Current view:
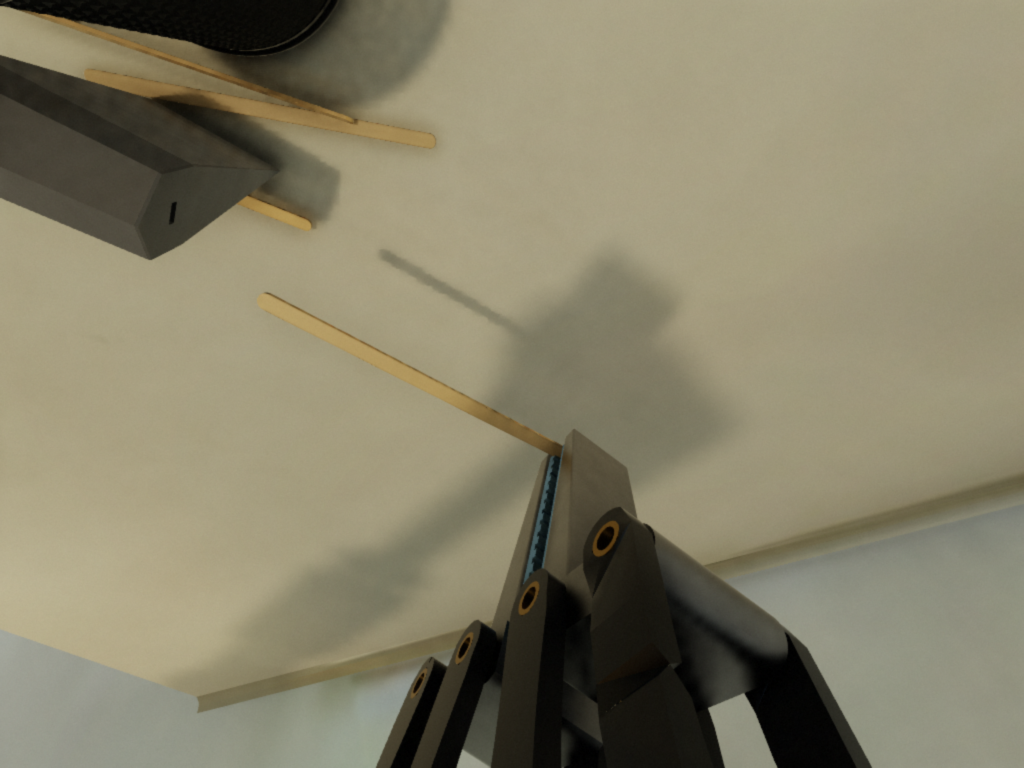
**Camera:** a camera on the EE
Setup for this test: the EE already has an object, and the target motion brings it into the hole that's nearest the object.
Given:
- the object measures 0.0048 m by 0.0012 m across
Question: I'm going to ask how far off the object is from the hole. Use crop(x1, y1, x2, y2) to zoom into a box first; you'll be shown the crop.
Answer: crop(130, 90, 430, 390)
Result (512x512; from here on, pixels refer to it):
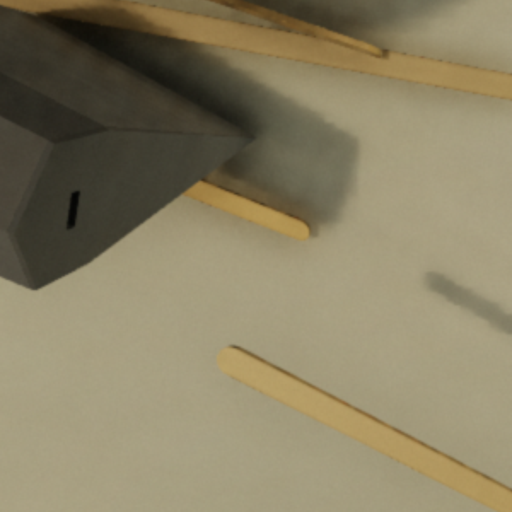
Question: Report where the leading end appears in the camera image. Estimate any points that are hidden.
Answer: (219, 353)
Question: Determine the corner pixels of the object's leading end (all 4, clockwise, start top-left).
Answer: (222, 341), (226, 340), (216, 365), (212, 367)
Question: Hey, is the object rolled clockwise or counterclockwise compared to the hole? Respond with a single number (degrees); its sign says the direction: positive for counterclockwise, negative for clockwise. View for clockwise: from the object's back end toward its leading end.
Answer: -9
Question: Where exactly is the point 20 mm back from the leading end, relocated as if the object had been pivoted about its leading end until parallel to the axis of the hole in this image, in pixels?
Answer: (351, 410)
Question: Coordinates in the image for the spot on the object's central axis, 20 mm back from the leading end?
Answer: (346, 419)
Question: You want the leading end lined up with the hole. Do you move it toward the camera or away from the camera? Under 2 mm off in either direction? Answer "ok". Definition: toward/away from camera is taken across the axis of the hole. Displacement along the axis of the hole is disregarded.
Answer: ok
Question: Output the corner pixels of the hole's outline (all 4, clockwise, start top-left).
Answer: (71, 193), (80, 189), (74, 226), (66, 230)
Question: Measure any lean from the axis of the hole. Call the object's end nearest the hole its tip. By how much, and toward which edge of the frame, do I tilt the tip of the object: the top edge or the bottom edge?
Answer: 5° toward the bottom edge
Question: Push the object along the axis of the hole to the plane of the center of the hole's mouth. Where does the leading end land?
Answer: (47, 280)
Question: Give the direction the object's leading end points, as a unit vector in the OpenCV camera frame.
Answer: [-0.83, -0.46, -0.32]
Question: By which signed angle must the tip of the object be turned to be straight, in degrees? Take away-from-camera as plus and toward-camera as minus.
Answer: -4°
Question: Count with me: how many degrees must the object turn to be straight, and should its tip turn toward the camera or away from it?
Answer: 4 degrees, toward the camera.
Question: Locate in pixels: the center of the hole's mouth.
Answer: (73, 210)
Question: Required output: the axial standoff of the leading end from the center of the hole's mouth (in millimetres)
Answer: 22.1
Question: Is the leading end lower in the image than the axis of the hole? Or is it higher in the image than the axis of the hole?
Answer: lower
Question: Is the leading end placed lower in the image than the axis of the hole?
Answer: yes
